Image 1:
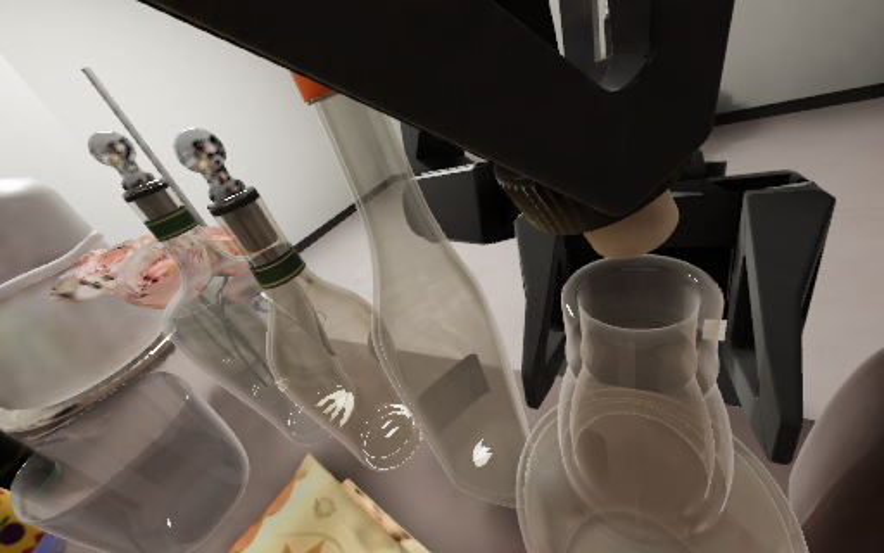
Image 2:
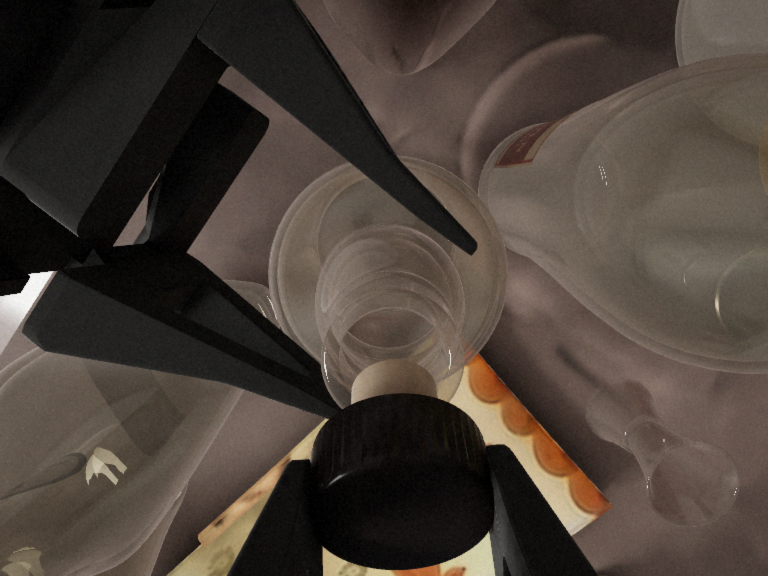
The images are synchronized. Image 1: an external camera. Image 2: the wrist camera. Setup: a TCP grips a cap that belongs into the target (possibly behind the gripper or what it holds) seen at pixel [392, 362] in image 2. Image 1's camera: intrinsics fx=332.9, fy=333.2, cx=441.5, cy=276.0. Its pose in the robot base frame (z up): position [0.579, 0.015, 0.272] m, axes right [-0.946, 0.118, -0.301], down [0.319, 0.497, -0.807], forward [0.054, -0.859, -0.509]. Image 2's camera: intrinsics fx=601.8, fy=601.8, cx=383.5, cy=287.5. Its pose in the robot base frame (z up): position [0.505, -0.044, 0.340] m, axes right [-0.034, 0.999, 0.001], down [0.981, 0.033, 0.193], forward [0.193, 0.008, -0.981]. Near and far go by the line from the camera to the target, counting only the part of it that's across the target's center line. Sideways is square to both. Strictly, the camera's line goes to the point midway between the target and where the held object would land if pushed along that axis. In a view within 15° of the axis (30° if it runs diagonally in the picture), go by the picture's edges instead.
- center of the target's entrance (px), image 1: (633, 291)
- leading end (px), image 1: (633, 230)
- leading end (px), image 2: (393, 387)
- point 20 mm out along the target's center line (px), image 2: (394, 398)
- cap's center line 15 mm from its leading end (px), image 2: (398, 453)
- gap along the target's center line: 15 mm
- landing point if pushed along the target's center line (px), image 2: (392, 362)
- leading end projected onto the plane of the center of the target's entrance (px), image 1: (634, 290)
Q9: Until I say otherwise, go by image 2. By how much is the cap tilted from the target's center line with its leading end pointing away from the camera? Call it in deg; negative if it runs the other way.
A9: -24
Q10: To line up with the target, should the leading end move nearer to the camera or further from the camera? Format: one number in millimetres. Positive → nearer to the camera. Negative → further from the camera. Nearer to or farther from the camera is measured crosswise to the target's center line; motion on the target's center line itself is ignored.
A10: 0
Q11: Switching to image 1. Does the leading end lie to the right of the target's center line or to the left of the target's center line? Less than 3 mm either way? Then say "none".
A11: none
